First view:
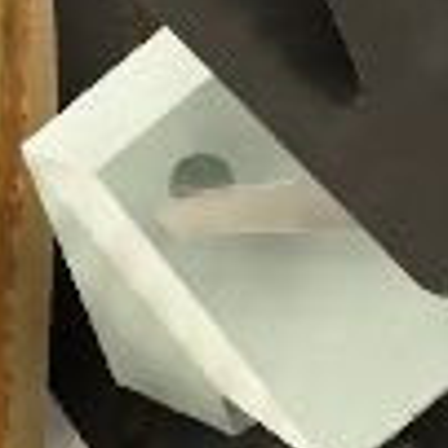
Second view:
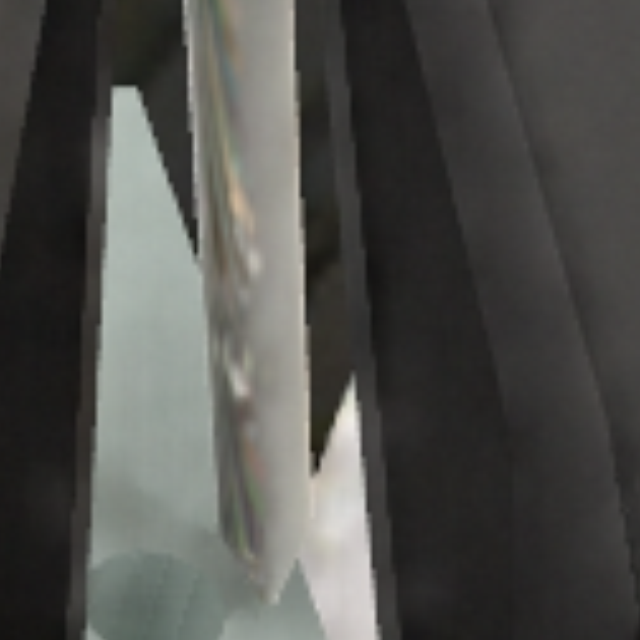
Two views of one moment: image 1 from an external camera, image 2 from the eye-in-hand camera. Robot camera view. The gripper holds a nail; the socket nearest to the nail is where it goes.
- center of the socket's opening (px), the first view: (201, 185)
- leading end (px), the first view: (160, 215)
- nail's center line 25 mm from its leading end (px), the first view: (294, 205)
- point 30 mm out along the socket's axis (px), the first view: (296, 213)
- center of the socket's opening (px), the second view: (154, 607)
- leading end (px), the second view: (268, 598)
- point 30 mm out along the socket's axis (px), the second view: (310, 82)
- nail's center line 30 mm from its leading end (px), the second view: (242, 71)
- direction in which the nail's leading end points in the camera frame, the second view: [0.03, 0.79, 0.62]
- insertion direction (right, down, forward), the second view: [-0.21, 0.78, 0.59]
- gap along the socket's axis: 0.6 mm
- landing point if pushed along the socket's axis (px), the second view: (265, 607)
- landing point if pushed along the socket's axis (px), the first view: (159, 215)
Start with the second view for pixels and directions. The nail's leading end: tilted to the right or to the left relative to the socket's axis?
right
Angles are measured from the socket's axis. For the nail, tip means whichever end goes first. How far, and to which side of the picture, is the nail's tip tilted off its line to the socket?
14° to the right
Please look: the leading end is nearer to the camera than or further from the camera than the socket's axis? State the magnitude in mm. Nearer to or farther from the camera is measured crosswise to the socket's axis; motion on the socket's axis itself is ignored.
further, 1.9 mm
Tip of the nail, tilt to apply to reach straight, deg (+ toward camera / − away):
4°
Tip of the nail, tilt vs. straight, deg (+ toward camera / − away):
-4°
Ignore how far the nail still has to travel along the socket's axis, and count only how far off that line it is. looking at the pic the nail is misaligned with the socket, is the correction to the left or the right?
to the left
